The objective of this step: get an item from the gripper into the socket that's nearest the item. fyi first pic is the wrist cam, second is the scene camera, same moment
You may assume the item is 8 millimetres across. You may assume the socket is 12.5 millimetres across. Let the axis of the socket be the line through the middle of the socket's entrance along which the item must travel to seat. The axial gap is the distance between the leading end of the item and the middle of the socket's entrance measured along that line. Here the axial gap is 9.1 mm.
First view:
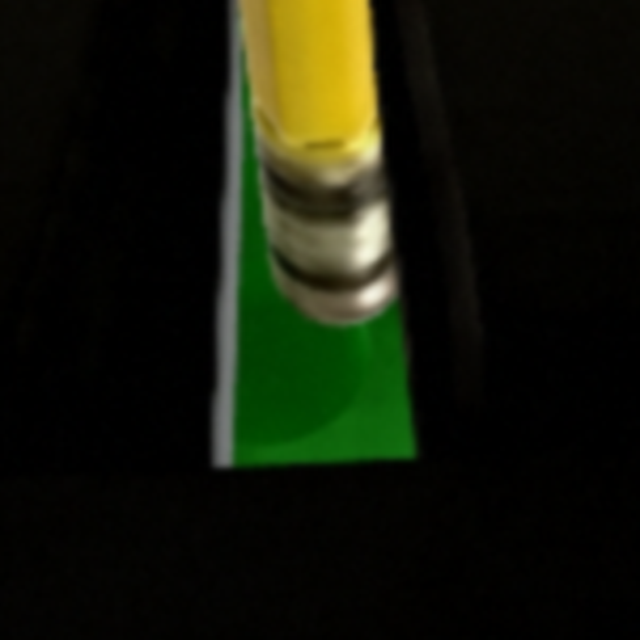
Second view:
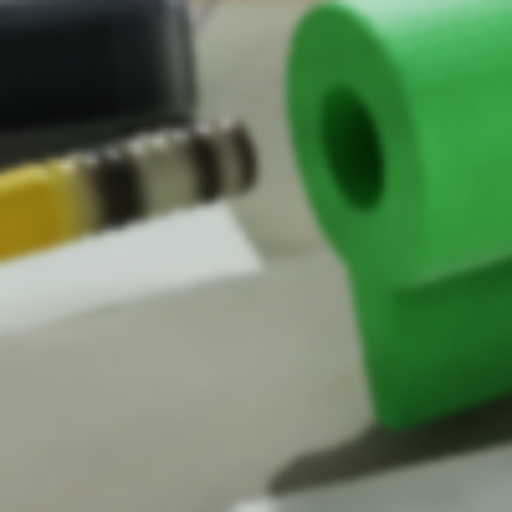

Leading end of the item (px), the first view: (340, 271)
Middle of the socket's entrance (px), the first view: (265, 350)
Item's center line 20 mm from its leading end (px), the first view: (321, 78)
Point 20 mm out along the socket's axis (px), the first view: (241, 175)
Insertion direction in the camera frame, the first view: [0.06, 0.63, 0.77]
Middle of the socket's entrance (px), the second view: (351, 147)
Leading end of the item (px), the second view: (241, 153)
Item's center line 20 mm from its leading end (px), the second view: (41, 207)
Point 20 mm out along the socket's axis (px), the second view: (154, 198)
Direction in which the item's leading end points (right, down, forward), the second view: [0.92, -0.25, 0.31]
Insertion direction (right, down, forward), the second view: [0.92, -0.24, 0.32]
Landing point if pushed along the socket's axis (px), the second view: (327, 131)
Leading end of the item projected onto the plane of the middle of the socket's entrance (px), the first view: (348, 348)
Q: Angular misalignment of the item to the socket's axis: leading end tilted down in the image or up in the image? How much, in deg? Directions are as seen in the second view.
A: Up, 1 degree
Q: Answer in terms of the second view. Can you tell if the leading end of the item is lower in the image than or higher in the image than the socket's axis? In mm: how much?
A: Higher, 2.0 mm
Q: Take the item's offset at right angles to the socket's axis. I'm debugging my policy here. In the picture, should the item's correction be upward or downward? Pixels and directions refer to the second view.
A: Downward
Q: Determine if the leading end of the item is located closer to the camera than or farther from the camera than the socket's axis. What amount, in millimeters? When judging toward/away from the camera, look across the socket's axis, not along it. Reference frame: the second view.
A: Farther, 4.5 mm
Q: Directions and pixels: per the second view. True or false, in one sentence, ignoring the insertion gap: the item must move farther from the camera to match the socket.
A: False, it must not move farther from the camera.
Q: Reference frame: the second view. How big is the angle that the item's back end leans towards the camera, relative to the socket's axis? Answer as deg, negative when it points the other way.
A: -1
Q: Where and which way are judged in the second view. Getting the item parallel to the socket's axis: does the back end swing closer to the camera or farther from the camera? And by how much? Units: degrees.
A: Closer, 1 degree
